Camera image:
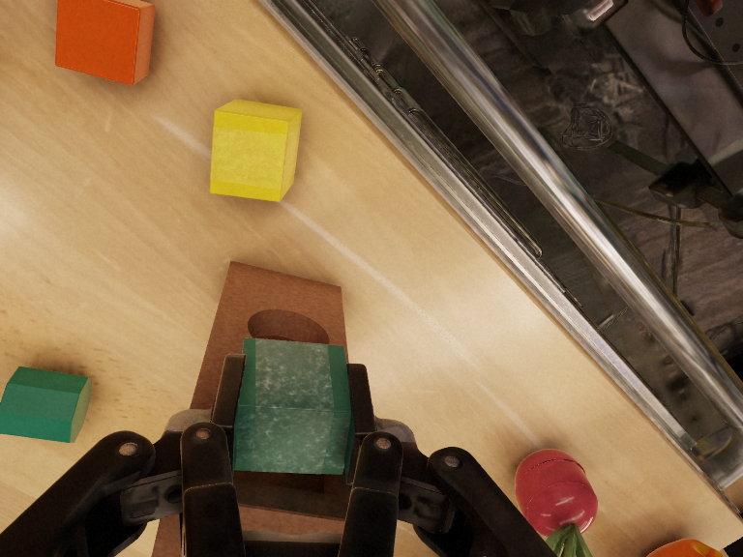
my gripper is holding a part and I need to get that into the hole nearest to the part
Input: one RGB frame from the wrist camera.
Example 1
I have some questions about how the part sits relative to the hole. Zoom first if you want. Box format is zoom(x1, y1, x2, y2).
zoom(130, 307, 380, 557)
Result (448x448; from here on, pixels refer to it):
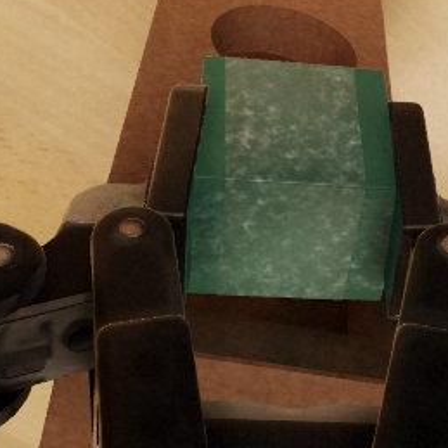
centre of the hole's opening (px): (273, 242)
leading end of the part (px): (281, 227)
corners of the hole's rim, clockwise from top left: (187, 158), (364, 191), (372, 338), (161, 305)
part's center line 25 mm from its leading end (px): (296, 122)
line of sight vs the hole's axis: 48°
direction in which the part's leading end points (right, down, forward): [-0.18, 0.90, 0.41]
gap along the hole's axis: 6 mm
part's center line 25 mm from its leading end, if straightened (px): (313, 127)
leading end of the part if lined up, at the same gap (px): (281, 219)
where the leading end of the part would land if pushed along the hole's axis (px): (273, 249)
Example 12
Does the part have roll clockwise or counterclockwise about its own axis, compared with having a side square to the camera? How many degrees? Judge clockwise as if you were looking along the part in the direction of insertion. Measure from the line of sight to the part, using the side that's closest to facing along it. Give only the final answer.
counterclockwise, 6°
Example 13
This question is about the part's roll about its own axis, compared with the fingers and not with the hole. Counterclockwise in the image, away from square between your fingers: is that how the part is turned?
Yes
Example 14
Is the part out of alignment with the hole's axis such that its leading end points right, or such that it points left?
right
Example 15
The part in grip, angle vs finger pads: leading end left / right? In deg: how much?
left, 2°
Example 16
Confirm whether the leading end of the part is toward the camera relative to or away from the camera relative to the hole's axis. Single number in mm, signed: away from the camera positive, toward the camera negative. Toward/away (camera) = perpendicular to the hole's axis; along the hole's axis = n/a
-2
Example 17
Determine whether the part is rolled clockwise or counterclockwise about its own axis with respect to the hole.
counterclockwise
